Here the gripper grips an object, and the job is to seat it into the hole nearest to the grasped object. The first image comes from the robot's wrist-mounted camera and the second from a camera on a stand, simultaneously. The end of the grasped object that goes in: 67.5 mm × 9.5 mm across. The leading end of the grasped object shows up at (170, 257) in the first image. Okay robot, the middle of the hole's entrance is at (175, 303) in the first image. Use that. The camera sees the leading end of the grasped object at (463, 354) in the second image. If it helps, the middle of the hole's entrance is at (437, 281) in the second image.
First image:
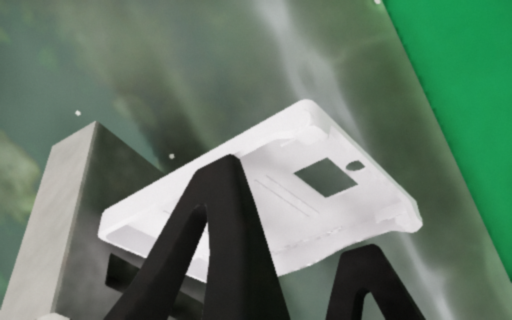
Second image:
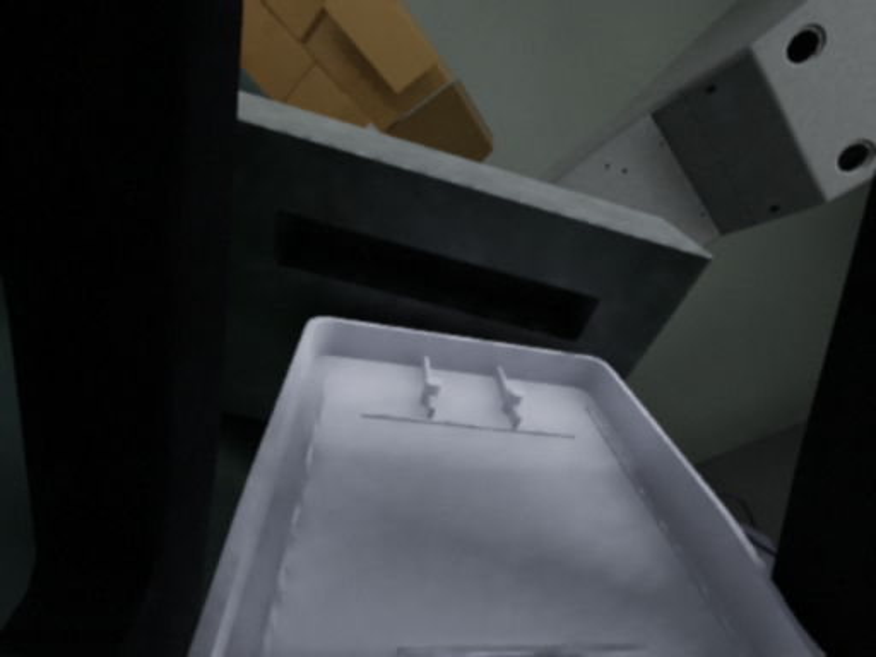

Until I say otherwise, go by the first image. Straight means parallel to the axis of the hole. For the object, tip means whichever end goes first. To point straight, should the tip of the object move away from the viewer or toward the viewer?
toward
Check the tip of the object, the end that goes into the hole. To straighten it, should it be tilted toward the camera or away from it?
Toward the camera
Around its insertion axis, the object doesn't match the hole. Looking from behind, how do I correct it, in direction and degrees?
Clockwise by 2°
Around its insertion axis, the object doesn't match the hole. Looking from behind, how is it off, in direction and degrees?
Counter-clockwise by 2°
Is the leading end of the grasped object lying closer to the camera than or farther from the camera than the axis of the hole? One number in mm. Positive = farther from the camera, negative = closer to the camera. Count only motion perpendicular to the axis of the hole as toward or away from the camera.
-1
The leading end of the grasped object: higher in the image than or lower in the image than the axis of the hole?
Higher
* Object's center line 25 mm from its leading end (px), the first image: (218, 236)
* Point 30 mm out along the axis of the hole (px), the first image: (240, 279)
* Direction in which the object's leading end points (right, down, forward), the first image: [-0.77, 0.40, 0.50]
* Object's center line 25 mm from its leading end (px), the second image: (485, 435)
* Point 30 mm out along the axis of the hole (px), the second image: (426, 369)
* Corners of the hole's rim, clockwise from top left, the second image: (275, 209), (601, 299), (576, 342), (273, 262)
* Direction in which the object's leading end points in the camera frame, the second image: [-0.10, -0.50, 0.86]
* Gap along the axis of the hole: 5 mm
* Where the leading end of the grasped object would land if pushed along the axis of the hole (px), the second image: (463, 341)
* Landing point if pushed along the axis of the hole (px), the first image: (160, 261)
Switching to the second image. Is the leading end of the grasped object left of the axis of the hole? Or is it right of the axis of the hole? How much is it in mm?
6 mm right
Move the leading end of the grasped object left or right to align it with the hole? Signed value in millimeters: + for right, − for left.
-6
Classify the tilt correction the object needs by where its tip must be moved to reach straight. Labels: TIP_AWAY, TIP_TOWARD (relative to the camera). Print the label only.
TIP_TOWARD
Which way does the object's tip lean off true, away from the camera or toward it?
Away
